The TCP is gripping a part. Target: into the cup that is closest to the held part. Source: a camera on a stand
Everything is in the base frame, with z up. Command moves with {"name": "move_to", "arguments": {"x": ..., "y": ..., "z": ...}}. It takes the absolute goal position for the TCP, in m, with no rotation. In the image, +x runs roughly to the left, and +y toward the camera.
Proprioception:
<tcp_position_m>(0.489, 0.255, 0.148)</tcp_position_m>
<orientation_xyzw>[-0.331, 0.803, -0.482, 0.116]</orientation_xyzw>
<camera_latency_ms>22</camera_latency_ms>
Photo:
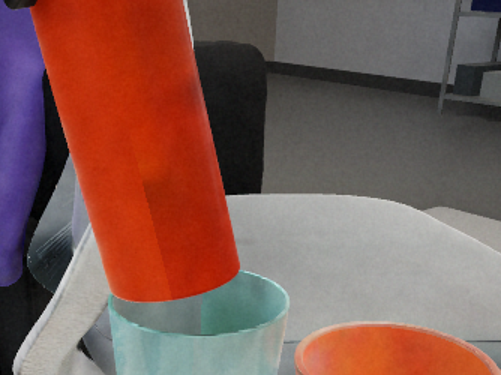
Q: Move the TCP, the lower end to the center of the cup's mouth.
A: {"name": "move_to", "arguments": {"x": 0.483, "y": 0.252, "z": 0.142}}
